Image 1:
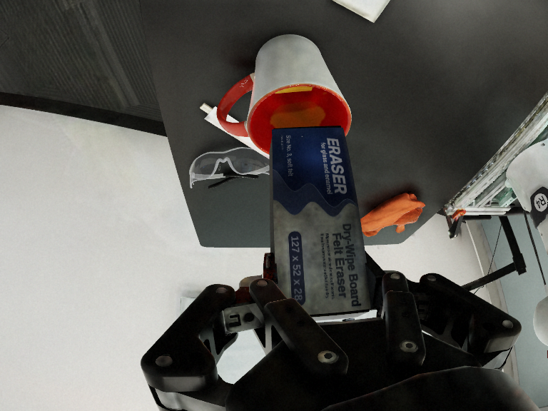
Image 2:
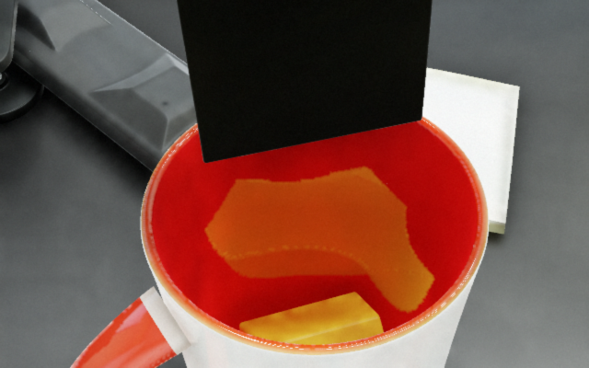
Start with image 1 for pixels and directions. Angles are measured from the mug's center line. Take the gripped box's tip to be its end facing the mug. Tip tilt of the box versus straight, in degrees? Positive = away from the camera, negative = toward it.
-2°

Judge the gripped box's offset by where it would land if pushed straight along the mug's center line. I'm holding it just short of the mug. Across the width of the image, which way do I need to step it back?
To the left.

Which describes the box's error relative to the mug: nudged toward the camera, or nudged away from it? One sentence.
It's nudged toward the camera.

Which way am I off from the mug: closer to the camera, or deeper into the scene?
Closer to the camera.
